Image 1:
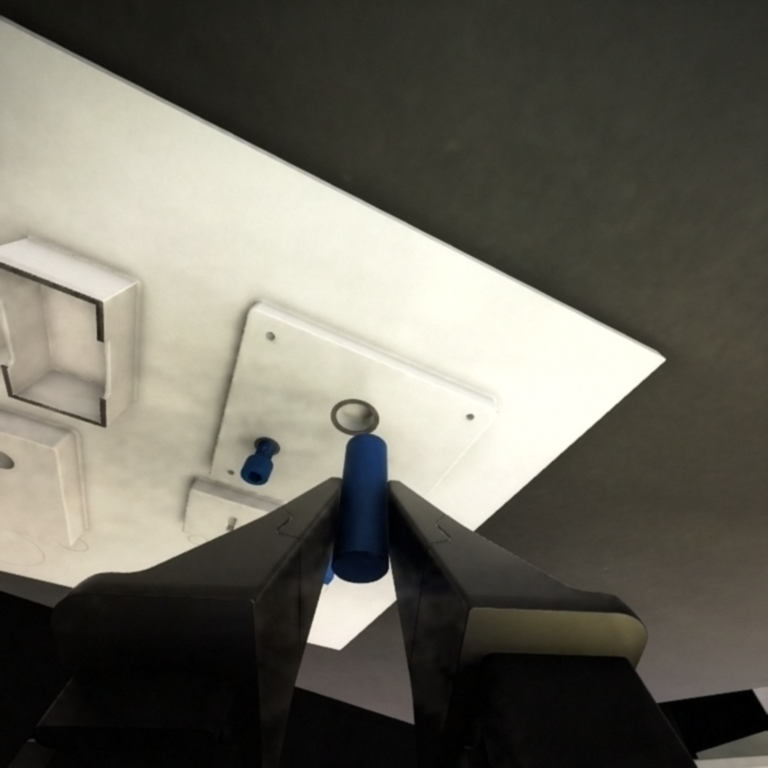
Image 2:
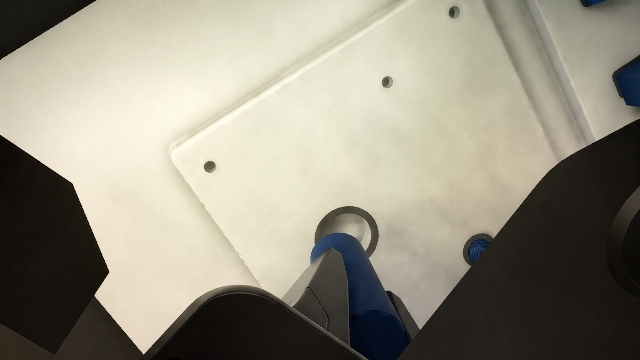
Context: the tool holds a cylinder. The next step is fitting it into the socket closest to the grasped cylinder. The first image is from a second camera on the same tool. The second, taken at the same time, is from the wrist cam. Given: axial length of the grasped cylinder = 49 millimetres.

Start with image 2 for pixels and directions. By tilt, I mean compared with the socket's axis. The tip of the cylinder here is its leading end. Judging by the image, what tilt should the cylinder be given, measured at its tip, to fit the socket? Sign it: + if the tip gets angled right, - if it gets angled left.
-4°
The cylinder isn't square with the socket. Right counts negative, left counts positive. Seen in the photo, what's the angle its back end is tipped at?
4°
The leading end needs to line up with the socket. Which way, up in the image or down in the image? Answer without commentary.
Down
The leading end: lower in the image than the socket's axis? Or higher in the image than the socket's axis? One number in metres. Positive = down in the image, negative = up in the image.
-0.0017
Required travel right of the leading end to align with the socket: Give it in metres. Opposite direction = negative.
0.0080
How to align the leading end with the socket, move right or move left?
Right
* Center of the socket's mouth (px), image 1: [354, 418]
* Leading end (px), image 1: [366, 448]
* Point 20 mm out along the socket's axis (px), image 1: [348, 450]
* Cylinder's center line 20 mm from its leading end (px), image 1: [364, 488]
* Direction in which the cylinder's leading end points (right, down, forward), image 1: [0.00, -0.55, 0.84]
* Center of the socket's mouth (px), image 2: [346, 237]
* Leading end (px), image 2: [337, 258]
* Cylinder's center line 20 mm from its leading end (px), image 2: [348, 287]
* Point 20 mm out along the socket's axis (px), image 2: [362, 260]
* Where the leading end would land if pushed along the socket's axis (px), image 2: [323, 234]
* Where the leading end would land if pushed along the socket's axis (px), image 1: [371, 413]
